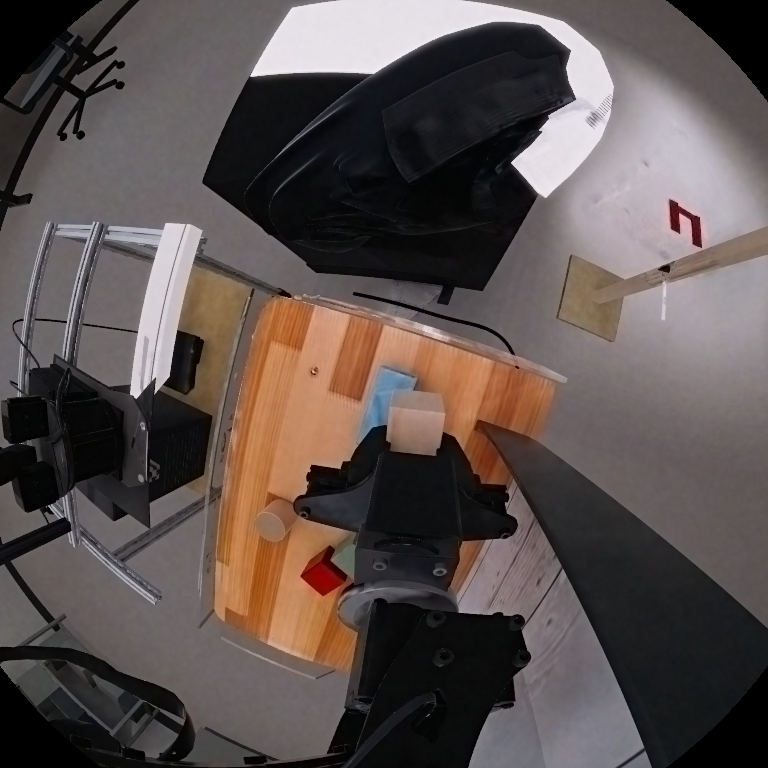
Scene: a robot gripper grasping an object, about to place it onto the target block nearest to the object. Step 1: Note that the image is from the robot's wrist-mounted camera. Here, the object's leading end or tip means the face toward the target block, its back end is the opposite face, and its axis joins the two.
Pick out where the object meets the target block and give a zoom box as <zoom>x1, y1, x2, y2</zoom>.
<zoom>350, 320, 560, 530</zoom>
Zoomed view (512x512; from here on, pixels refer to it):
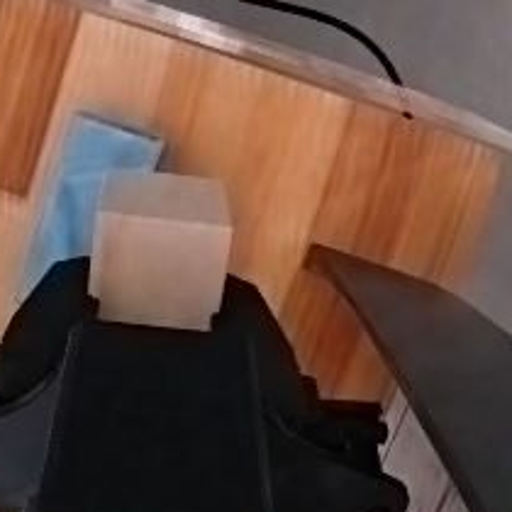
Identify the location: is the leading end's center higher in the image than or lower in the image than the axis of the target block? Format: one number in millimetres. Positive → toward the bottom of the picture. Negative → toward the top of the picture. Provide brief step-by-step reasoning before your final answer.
Leading end at (151, 282), target block at (88, 224)
Gap along the axis ≈ 27.8 mm
Pushed straight on, it lands at (155, 261)
Its miss has a component of 35.5 px toward the bottom of the picture
Scale that way ≈ 3.4 px/mm
Offset = 35.5 / 3.4 = 10.4 mm
Answer: 10.4
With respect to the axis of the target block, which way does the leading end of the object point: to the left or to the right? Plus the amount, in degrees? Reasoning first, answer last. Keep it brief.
Leading end at (151, 282)
20 mm back along its center line: (148, 323)
If it were straight, that would be at (147, 302)
The difference has a component of 1.1 px to the right
At about 4.31 px/mm, that's 1.1 / 4.31 = 0.3 mm
Its back end leans asin(0.3 / 20) = 1° that way, so its leading end points to the left
Answer: left, 1°
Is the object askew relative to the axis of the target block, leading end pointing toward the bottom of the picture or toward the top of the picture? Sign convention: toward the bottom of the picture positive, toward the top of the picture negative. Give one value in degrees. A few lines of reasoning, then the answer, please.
Leading end at (151, 282)
20 mm back along its center line: (148, 323)
If it were straight, that would be at (147, 302)
The difference has a component of 21.9 px toward the bottom of the picture
At about 4.14 px/mm, that's 21.9 / 4.14 = 5.3 mm
Its back end leans asin(5.3 / 20) = 15° that way, so its leading end points toward the top of the picture
Answer: -15
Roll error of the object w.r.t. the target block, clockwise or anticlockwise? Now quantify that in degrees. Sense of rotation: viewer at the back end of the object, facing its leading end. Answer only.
anticlockwise, 11°
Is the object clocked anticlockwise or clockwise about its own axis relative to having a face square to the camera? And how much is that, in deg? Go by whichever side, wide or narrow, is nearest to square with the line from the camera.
clockwise, 4°
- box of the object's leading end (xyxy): [84, 164, 226, 385]
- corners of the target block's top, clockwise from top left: (72, 108), (169, 140), (104, 336), (11, 303)
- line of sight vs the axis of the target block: 11°
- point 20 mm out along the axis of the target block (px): (79, 236)
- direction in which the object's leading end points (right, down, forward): [0.11, -0.33, 0.94]
